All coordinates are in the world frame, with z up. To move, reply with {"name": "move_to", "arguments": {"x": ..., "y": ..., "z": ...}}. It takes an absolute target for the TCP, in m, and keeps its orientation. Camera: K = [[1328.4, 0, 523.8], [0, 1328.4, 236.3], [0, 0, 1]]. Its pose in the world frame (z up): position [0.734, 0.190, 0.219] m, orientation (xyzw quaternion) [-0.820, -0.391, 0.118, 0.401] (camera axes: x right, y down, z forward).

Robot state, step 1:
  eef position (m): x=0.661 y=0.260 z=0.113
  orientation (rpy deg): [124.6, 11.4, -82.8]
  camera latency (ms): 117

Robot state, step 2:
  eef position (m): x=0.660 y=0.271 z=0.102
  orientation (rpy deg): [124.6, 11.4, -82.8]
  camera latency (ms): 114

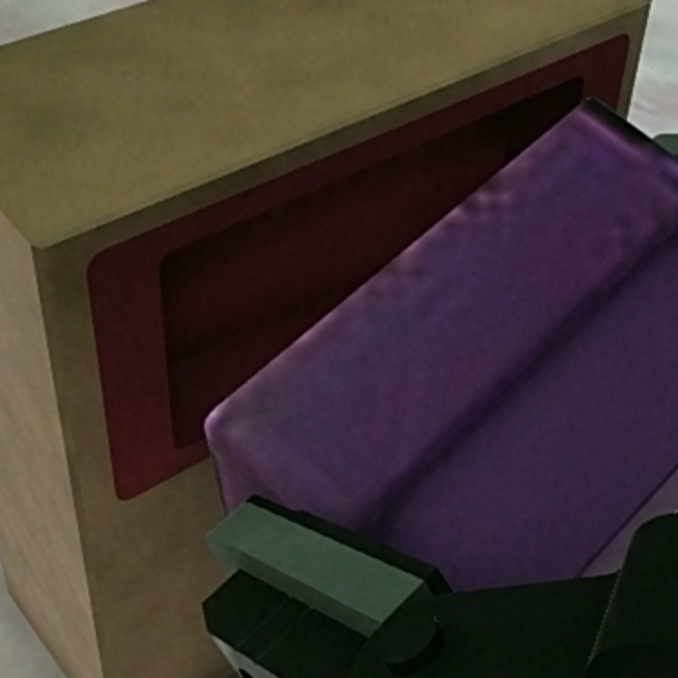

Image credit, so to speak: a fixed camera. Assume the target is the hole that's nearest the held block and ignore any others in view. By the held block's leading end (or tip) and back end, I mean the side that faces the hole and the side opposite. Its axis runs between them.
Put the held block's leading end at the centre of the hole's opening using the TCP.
{"name": "move_to", "arguments": {"x": 0.649, "y": 0.275, "z": 0.101}}

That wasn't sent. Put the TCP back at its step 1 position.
{"name": "move_to", "arguments": {"x": 0.661, "y": 0.260, "z": 0.113}}
